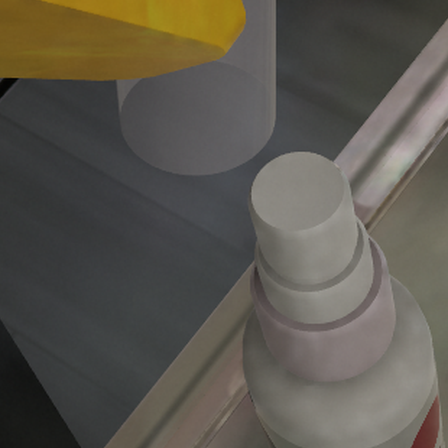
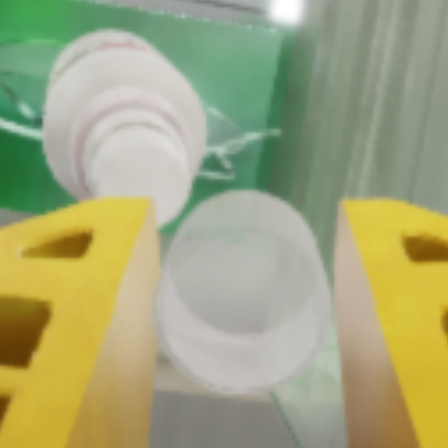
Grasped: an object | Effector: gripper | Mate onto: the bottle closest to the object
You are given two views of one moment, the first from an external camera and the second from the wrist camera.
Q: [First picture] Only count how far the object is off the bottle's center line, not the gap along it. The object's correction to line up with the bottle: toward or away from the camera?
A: Away

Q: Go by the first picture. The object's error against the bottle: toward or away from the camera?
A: Toward

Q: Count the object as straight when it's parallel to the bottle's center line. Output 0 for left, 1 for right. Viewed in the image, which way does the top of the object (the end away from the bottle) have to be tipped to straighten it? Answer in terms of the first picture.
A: 0

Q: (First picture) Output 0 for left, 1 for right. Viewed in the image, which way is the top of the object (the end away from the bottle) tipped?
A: 1

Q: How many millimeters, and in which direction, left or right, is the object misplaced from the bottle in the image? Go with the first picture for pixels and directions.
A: 8.9 mm, left

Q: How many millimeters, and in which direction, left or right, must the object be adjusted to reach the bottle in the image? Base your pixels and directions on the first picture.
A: 8.9 mm, right

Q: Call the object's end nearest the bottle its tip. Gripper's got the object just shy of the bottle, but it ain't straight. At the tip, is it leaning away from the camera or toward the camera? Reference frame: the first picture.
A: Toward

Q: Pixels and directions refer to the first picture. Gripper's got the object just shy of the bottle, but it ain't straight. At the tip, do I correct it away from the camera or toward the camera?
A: Away

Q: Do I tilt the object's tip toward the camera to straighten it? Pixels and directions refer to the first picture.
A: No.
